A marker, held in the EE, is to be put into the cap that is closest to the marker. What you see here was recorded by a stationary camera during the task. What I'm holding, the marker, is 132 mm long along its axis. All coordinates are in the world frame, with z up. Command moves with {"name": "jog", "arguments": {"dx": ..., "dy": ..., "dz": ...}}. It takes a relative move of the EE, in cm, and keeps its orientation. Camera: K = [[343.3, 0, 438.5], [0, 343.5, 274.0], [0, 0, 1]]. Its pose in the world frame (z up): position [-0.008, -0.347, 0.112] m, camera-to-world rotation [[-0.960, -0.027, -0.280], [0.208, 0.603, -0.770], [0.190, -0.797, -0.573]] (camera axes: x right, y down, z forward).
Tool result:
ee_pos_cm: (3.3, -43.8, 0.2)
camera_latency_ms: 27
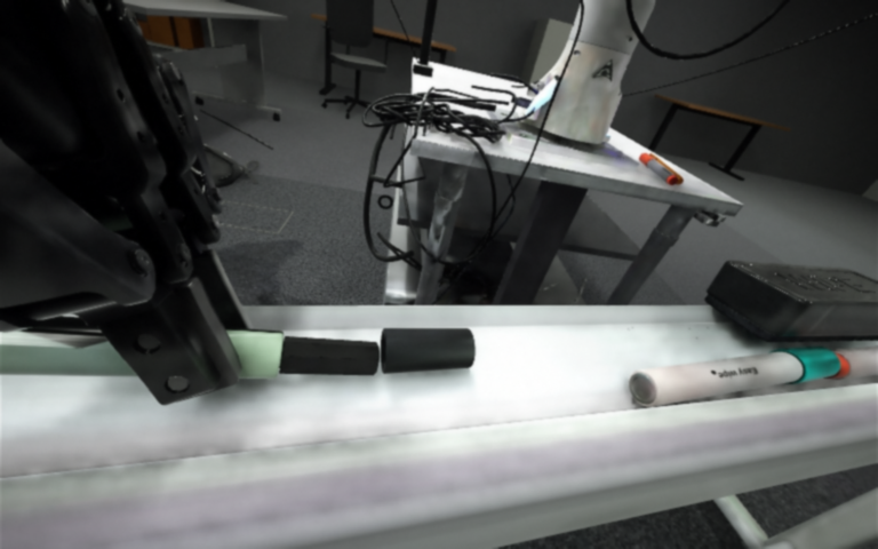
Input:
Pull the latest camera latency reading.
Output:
27 ms
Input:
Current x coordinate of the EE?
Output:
3.3
